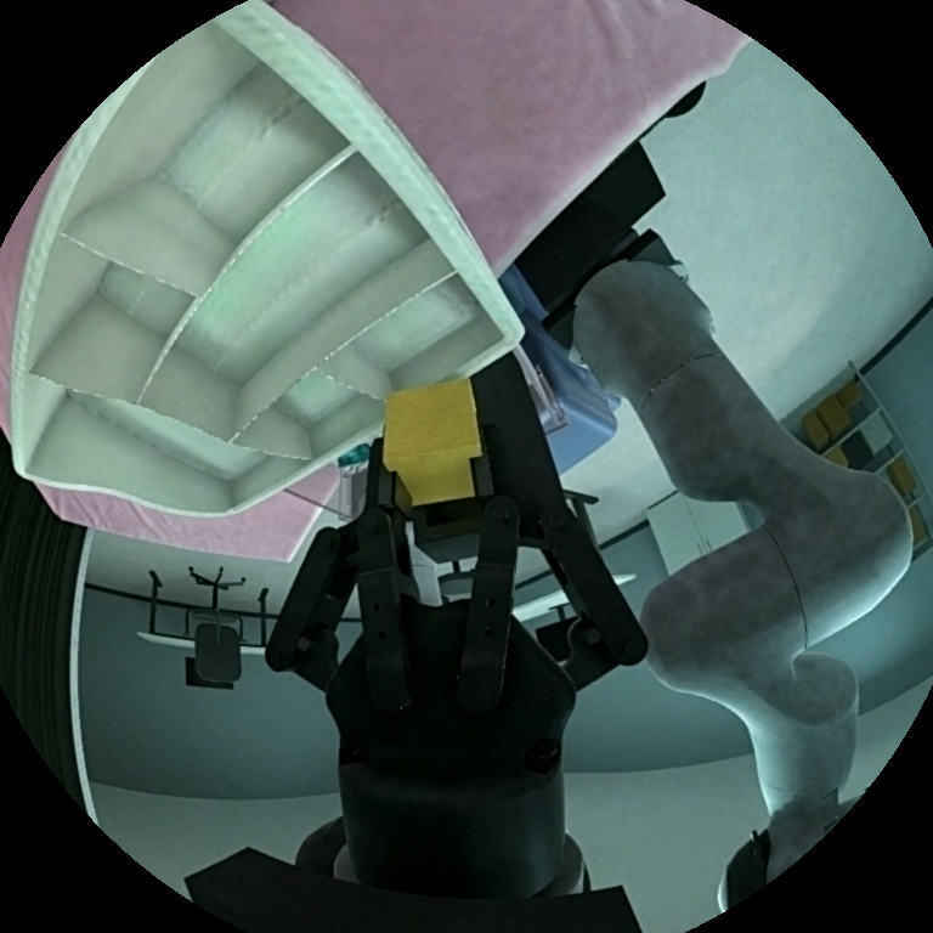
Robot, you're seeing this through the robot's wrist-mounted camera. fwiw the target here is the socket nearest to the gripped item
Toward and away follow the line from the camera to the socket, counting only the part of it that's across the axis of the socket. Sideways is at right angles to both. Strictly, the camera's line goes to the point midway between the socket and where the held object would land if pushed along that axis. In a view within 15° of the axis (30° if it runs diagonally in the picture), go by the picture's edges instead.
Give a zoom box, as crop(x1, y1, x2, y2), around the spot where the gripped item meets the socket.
crop(380, 370, 590, 580)
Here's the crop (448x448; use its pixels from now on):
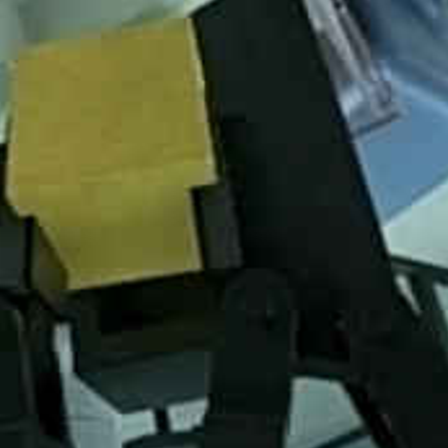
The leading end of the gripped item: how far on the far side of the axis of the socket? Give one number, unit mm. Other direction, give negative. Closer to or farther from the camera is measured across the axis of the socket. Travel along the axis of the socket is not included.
0.4
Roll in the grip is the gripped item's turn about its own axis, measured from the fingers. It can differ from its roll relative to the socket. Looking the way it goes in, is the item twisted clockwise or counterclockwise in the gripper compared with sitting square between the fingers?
It's twisted counterclockwise in the gripper.
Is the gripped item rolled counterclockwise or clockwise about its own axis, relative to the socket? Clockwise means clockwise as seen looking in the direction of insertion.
Clockwise
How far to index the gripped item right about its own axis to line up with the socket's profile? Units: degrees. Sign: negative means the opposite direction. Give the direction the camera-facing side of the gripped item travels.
2
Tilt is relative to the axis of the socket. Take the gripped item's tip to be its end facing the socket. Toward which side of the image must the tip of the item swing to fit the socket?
Right
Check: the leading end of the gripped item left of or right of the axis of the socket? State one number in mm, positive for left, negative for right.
0.4
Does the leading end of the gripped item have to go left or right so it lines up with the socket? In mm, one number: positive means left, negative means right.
-0.4
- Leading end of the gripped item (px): x=141, y=206
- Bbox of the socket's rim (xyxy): [86, 164, 257, 336]
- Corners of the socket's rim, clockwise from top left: x=86, y=200, x=228, y=164, x=257, y=300, x=100, y=336
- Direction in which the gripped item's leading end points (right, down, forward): [0.15, 0.54, 0.83]
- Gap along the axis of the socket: 20.0 mm
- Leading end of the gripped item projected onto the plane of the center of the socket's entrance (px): x=164, y=247
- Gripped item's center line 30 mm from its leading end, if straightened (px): x=98, y=126
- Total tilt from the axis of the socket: 5°
